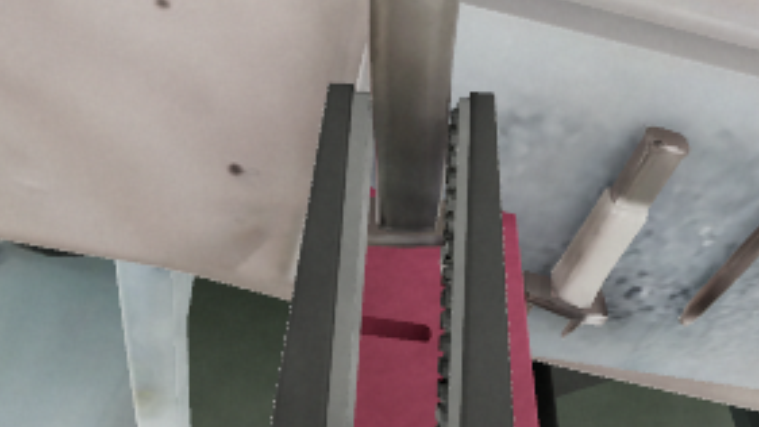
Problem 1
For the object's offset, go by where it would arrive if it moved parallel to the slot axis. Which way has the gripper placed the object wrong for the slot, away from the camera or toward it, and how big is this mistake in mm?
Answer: Toward the camera, 10 mm.
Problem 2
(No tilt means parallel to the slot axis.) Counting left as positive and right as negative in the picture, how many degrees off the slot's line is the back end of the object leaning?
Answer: 8°
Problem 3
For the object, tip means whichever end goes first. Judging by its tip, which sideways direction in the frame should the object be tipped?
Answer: Left
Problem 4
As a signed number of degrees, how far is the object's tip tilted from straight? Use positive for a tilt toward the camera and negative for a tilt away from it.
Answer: -14°
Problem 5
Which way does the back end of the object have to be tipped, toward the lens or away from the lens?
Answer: Away from the lens
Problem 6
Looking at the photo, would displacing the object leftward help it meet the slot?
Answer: No
